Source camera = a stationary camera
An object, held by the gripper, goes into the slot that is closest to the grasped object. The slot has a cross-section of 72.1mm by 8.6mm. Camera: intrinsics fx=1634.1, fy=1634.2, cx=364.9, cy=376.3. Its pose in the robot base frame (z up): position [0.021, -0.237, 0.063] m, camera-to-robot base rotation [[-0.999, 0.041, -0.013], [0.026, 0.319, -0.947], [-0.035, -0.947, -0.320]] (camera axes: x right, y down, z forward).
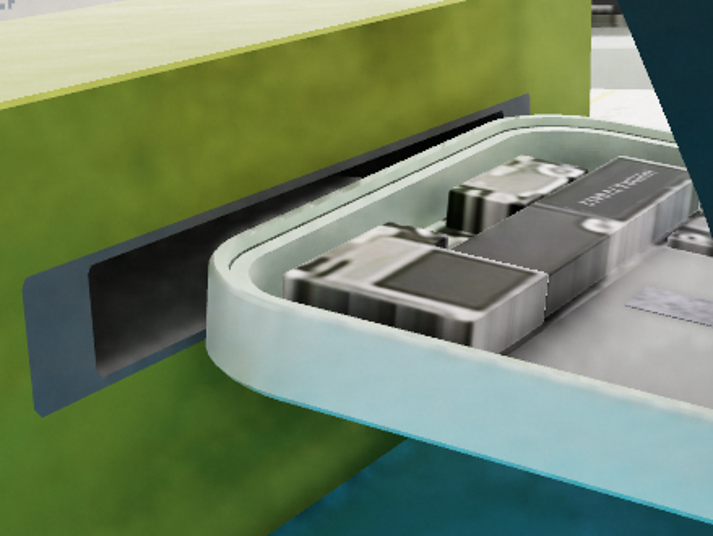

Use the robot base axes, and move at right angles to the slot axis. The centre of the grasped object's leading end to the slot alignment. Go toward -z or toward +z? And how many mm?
0.7 mm -z

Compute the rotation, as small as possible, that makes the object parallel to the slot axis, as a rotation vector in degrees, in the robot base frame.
[4, 6, -1]

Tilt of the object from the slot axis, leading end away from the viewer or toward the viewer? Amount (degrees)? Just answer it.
2° toward

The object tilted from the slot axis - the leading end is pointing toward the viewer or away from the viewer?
toward

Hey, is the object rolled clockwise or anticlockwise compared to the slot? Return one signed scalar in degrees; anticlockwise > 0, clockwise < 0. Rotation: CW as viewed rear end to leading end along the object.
1

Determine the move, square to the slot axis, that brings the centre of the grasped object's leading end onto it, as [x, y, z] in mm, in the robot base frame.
[1.2, 2.0, -0.7]

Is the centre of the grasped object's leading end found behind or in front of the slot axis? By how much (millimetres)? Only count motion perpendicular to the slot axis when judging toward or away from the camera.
2.0 mm behind

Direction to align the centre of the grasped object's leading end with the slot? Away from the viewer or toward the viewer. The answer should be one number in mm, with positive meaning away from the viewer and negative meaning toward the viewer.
-2.0
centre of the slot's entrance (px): [339, 219]
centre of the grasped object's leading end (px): [372, 208]
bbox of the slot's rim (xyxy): [87, 109, 504, 379]
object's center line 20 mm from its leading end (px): [575, 254]
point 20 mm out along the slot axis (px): [541, 238]
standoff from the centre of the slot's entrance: 2.2 mm
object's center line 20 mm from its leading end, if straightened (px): [576, 227]
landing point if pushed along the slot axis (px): [351, 206]
